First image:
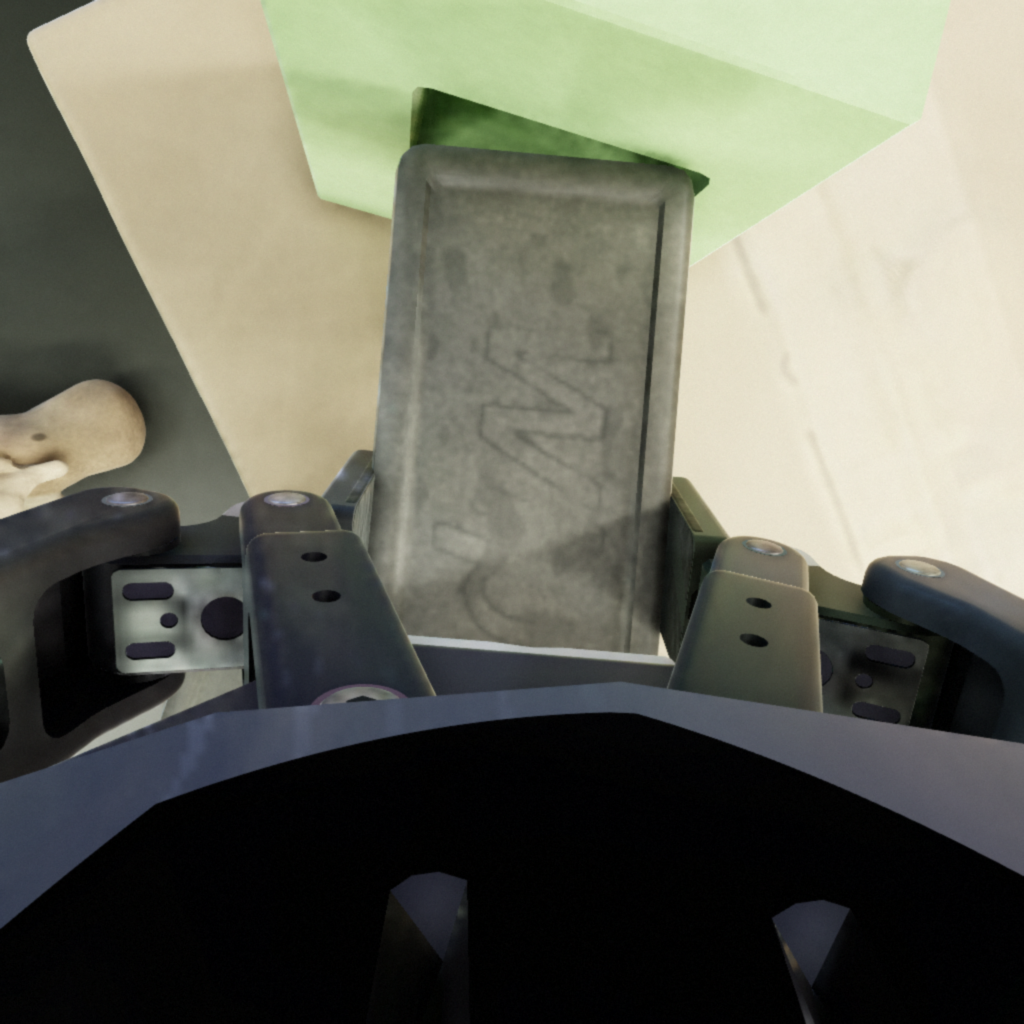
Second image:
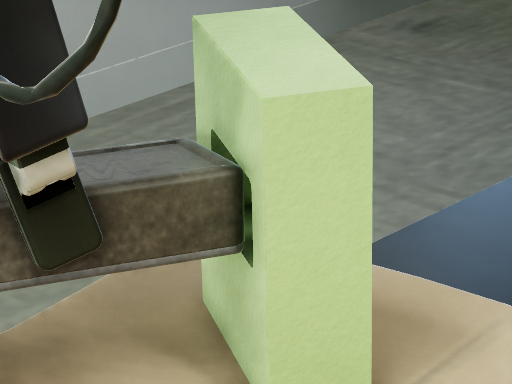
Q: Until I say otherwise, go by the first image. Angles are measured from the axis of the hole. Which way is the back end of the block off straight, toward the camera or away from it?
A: Toward the camera, by 2°.
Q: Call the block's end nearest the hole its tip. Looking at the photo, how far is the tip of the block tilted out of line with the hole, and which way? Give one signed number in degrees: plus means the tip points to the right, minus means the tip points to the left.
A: -9°
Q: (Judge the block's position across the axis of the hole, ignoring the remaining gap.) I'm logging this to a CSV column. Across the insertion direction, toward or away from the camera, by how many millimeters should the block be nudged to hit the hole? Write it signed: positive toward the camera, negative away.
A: -1.8
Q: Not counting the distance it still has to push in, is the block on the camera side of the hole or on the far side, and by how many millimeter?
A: On the camera side, 1.8 mm.
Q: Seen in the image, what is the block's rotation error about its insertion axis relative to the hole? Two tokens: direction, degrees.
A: anticlockwise 7
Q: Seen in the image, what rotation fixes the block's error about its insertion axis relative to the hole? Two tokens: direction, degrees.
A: clockwise 7
